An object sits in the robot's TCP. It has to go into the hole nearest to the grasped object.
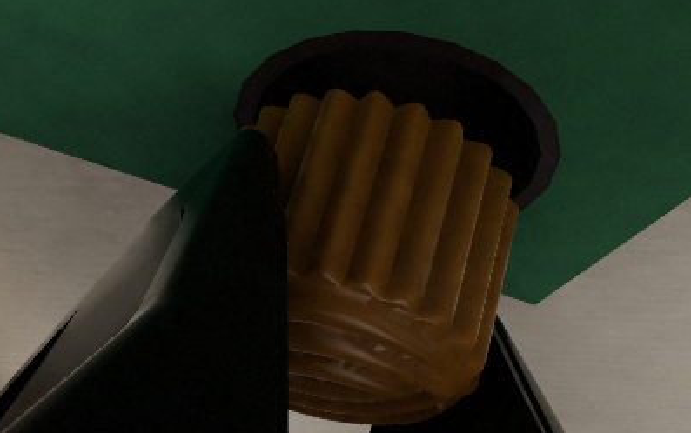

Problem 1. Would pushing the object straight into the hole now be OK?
No. Swing the object's tail end 4.6° to the right and 6.3° away from the viewer, pivoting on its leading end. Move the object 1.5 mm to the right. Then push it straight in.
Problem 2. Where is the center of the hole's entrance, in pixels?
(395, 151)
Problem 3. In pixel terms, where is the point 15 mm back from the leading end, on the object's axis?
(338, 313)
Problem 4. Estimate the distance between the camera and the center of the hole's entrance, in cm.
7.4 cm
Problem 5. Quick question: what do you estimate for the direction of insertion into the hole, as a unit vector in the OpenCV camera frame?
[0.12, -0.83, 0.55]
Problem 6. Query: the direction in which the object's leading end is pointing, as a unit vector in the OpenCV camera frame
[0.19, -0.75, 0.64]
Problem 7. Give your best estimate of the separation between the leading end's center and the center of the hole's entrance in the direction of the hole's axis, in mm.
5.9
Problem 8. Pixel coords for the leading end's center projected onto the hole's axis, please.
(388, 194)
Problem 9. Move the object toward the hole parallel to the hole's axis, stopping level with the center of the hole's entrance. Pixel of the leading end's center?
(381, 151)
